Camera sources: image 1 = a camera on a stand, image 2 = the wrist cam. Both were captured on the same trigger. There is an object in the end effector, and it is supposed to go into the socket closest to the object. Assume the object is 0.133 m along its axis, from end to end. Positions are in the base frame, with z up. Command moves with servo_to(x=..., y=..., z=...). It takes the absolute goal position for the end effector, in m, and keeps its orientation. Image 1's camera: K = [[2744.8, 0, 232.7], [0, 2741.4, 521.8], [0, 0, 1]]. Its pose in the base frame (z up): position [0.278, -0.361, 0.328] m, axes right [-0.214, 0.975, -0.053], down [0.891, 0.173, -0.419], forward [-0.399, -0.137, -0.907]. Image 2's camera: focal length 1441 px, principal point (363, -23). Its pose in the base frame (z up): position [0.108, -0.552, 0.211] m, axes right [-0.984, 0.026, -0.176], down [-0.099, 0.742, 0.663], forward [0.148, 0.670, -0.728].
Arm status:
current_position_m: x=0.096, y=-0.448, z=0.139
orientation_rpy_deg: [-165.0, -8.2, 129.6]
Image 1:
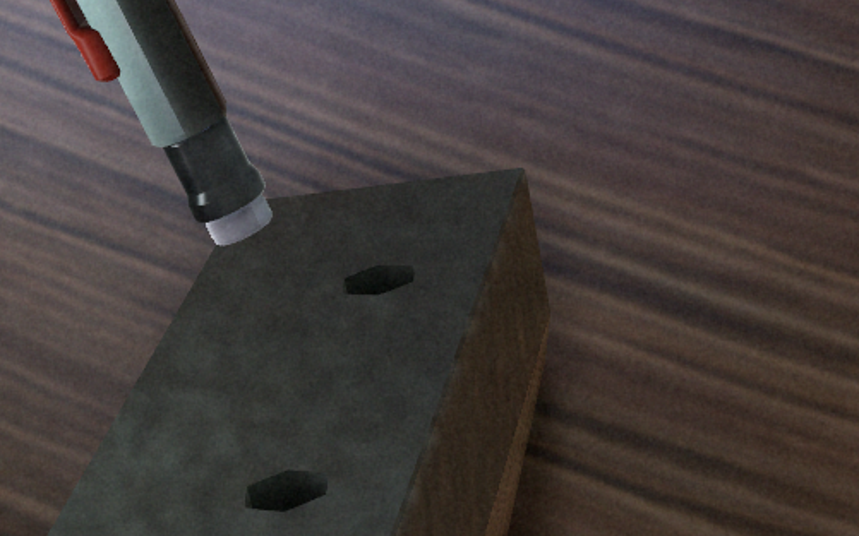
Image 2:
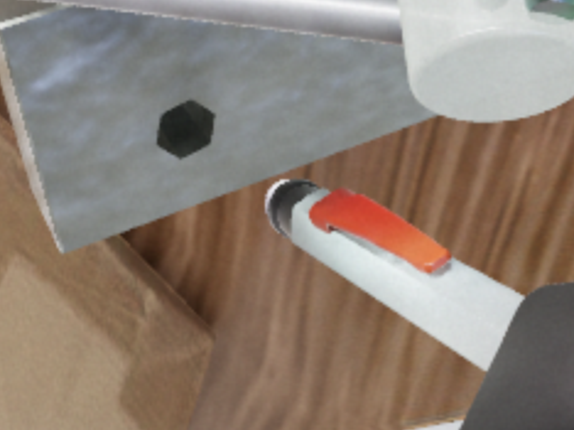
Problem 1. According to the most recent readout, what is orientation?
[-165.0, -8.2, 129.6]
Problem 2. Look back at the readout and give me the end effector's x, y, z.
x=0.096, y=-0.448, z=0.139
